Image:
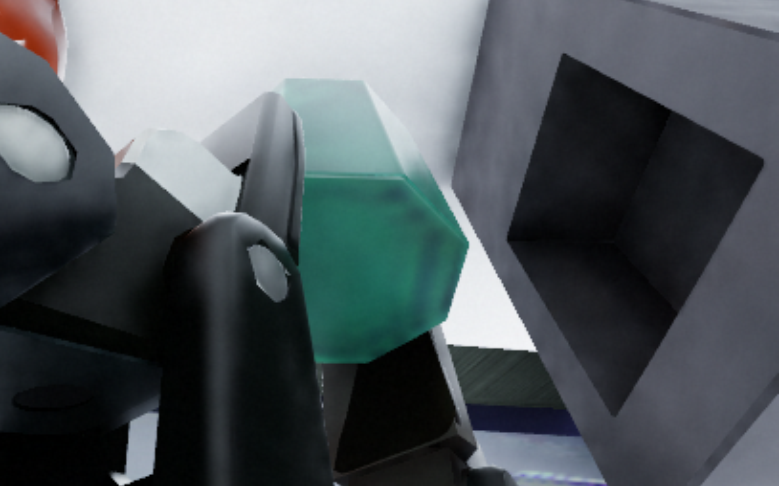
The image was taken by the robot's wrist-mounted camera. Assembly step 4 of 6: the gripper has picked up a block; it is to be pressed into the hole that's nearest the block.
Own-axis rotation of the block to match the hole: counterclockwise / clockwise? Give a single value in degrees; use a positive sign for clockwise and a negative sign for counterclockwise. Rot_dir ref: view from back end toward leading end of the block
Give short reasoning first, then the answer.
Across its leading end, its midline runs from (416, 250) to (435, 168)
Matched to the hole, that would run from (417, 251) to (435, 168)
So it's rolled about 1° clockwise
So: -1
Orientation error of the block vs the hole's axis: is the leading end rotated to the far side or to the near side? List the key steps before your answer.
If it were straight, the block would be seen about 76° from end-on
It's seen about 72° from end-on
Its back end leans 76 - 72 = 4° to the near side, so its leading end points to the far side
So: Far side
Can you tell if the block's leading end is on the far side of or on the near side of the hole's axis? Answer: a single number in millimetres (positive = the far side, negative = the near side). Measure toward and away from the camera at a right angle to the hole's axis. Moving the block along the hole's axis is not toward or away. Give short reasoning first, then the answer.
Leading end at (425, 212), hole at (586, 216)
Gap along the axis ≈ 21.4 mm
Pushed straight in, it lands at (542, 214)
Its miss has a component of 43.7 px to the far side
Scale that way ≈ 3.2 px/mm
Offset = 43.7 / 3.2 = 13.7 mm
So: 13.7
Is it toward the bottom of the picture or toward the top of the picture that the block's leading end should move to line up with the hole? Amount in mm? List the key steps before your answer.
Leading end at (425, 212), hole at (586, 216)
Gap along the axis ≈ 21.4 mm
Pushed straight in, it lands at (542, 214)
Its miss has a component of 0.7 px toward the top of the picture
Scale that way ≈ 5.87 px/mm
Offset = 0.7 / 5.87 = 0.1 mm
So: Down, 0.1 mm
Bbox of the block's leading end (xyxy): [396, 123, 473, 328]
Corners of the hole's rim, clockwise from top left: (562, 50), (768, 161), (614, 420), (505, 240)
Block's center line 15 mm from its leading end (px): (345, 210)
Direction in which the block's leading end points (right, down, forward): [1.00, 0.02, 0.03]
